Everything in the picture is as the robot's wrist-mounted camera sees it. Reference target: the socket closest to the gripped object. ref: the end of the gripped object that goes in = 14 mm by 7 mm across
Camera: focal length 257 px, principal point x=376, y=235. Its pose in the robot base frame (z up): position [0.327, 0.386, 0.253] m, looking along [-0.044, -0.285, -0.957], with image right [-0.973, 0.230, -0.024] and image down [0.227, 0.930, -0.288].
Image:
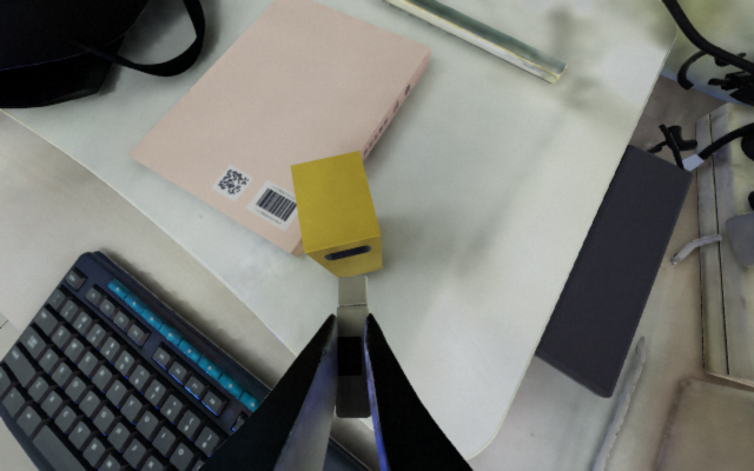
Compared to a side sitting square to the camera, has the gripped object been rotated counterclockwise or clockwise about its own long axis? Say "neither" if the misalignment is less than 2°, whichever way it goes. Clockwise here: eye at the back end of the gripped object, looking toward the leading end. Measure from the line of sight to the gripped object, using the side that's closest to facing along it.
counterclockwise
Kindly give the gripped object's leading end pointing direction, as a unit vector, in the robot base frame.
[-0.19, -0.98, -0.04]
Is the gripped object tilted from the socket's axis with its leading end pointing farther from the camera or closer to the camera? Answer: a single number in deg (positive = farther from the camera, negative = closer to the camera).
2
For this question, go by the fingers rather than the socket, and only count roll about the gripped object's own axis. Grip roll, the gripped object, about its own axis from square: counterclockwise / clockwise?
counterclockwise
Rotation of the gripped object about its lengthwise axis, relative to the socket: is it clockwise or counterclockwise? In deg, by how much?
counterclockwise, 7°
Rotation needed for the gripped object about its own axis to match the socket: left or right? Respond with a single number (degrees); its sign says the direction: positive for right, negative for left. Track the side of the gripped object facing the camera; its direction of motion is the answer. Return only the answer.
7
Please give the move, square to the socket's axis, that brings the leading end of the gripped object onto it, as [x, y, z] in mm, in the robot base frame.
[0.2, 0.0, -5.1]
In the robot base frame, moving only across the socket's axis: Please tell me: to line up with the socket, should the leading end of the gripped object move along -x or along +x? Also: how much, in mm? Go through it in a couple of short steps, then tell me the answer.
Move right ≈ 0.2 mm, along [-1.00, 0.00, -0.08]
Move farther from the camera ≈ 5.1 mm, along [0.08, 0.00, -1.00]
x: 0.2 × -1.0 + 5.1 × 0.08 = 0.2 mm
So: +x, 0.2 mm
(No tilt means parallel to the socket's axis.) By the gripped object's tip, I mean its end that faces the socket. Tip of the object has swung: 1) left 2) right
2
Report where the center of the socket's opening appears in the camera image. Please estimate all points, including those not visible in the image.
x=348, y=253
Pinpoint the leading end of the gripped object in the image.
x=353, y=276
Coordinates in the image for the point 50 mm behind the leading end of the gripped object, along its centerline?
x=354, y=410
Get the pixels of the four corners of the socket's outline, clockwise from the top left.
x=324, y=255, x=368, y=245, x=369, y=251, x=330, y=260
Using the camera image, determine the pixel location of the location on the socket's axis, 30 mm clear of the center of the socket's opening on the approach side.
x=362, y=318
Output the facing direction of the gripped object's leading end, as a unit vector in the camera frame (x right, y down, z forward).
[-0.04, -0.94, 0.33]
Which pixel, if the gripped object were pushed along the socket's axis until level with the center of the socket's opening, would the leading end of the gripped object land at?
x=347, y=250
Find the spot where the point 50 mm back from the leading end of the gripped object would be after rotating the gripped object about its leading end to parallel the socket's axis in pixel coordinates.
x=379, y=404
